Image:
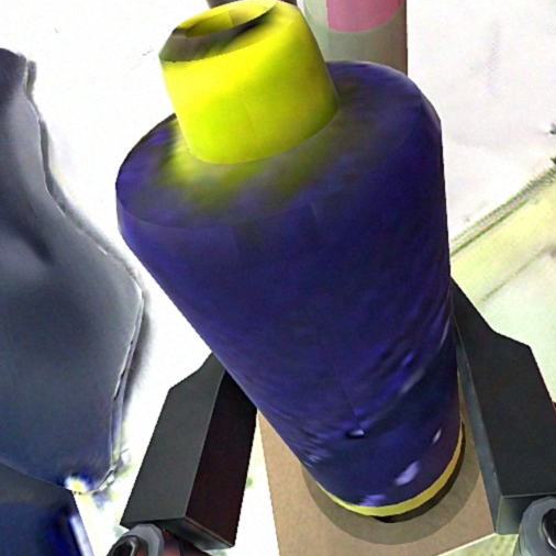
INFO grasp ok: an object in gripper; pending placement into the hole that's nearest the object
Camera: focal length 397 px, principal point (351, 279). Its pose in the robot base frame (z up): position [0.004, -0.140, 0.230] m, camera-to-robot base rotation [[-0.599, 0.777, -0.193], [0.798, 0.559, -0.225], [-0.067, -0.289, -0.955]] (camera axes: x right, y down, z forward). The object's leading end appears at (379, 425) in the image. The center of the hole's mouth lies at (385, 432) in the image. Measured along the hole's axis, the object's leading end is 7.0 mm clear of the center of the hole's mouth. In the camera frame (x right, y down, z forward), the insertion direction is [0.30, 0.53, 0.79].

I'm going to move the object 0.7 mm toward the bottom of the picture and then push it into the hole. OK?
Not yet. Swing the object's rear end 6 degrees to the left and 8 degrees toward the bottom of the picture, pivoting on its leading end. Then make that move, and push it straight in.
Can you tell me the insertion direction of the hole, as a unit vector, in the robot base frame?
[0.08, 0.36, -0.93]
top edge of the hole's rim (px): (381, 359)
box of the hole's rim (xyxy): [313, 359, 465, 522]
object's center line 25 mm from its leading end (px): (367, 392)
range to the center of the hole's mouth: 15.1 cm
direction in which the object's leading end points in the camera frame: [0.20, 0.66, 0.72]
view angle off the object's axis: 23 degrees
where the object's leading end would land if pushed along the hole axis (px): (384, 430)
